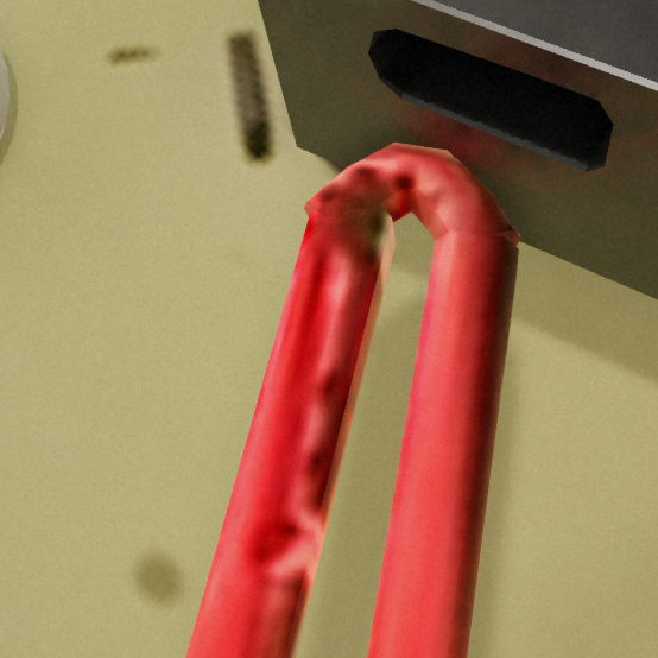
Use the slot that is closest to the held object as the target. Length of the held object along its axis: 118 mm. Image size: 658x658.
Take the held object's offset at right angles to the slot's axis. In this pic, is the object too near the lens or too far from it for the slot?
Too far
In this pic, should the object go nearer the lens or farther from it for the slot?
Nearer
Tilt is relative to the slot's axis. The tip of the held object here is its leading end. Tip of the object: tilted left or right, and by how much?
Left by 17°
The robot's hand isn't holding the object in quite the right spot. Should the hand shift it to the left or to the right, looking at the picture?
It should shift it to the right.
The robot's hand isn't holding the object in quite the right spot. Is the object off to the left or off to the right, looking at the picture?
It's off to the left.
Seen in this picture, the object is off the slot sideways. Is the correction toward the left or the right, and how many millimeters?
Toward the right, 2 mm
